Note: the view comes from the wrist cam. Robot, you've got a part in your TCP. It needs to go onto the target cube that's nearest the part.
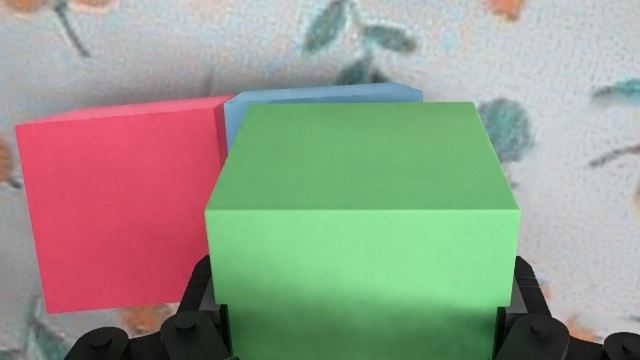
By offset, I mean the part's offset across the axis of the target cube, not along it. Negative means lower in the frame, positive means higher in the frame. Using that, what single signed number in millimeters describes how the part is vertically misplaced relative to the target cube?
+1 mm

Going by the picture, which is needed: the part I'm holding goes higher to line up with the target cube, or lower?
lower

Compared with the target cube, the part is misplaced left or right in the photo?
Right

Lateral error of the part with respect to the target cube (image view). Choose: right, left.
Right

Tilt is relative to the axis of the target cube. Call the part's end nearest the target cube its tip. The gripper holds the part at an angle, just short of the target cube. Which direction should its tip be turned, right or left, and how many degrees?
Left, 4 degrees

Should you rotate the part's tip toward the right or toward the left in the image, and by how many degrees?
Toward the left, 4°

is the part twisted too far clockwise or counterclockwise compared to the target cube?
clockwise

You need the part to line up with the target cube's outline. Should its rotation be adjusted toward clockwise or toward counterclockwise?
It should be adjusted toward counterclockwise.

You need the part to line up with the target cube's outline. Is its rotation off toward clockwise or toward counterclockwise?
It's off toward clockwise.

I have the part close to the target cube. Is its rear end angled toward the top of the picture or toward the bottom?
Bottom

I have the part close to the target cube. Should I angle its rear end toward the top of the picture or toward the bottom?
Top
